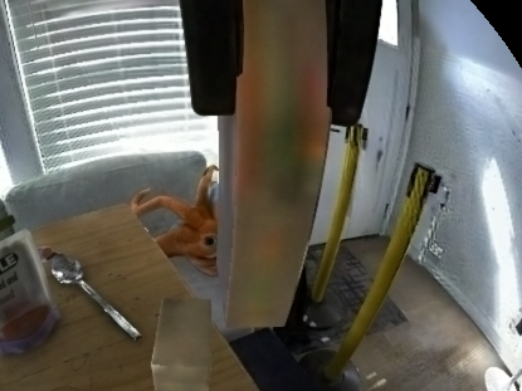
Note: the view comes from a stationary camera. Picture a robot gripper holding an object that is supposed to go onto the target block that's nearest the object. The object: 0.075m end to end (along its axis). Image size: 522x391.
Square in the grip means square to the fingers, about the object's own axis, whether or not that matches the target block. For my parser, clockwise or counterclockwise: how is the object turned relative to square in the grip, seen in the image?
counterclockwise

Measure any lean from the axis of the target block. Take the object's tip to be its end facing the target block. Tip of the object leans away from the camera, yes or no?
Yes

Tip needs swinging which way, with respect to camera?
Toward the camera.

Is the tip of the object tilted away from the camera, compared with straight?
Yes

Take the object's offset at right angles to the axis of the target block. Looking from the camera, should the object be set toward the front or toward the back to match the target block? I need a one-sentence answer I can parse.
It should be set toward the front.

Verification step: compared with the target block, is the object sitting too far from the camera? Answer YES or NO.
YES

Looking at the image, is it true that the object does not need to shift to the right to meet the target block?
Yes

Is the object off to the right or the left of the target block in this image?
The right

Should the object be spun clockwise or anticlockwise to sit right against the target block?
clockwise
